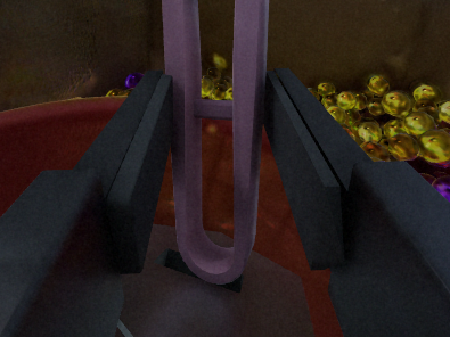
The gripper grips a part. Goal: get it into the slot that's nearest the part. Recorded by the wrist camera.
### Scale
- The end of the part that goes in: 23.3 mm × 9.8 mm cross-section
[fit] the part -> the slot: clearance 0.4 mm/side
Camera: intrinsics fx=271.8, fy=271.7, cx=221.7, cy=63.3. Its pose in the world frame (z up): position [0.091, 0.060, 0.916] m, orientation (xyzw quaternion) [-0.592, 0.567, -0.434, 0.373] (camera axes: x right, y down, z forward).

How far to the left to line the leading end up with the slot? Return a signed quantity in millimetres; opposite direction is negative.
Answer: 4.7
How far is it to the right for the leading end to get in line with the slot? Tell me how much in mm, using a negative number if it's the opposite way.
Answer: -4.7
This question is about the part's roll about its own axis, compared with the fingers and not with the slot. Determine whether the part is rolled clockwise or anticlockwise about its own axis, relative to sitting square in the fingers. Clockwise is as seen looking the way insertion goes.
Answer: Clockwise
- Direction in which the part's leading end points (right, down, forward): [0.01, 1.00, 0.01]
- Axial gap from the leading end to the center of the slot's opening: 1.8 mm
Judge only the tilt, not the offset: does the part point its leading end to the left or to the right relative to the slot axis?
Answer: Right
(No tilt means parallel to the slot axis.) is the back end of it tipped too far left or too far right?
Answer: left
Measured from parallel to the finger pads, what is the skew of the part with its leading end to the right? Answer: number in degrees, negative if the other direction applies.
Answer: 0
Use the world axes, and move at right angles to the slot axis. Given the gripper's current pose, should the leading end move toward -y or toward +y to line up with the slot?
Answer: +y
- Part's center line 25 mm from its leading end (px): [216, 177]
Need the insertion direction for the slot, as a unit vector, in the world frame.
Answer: [-0.55, 0.16, -0.82]
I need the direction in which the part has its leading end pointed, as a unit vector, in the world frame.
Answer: [-0.34, -0.09, -0.94]
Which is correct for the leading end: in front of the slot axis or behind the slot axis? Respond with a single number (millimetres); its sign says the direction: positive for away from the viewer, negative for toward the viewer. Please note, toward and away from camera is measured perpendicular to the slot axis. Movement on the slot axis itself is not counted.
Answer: -2.8
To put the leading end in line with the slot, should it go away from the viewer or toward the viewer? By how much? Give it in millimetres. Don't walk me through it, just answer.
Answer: Away, 2.8 mm
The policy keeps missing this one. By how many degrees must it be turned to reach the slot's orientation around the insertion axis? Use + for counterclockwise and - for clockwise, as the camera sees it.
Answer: 9°
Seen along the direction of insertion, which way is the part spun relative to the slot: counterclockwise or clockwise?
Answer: It's spun clockwise.
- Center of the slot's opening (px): [199, 268]
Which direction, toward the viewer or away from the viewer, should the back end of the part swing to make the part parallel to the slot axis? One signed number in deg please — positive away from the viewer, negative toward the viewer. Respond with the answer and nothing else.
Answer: 16
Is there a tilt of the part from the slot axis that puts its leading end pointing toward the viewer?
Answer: No
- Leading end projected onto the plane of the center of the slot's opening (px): [215, 278]
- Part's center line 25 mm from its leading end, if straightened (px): [236, 173]
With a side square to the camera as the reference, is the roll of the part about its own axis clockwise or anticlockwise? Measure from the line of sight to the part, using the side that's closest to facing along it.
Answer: Clockwise
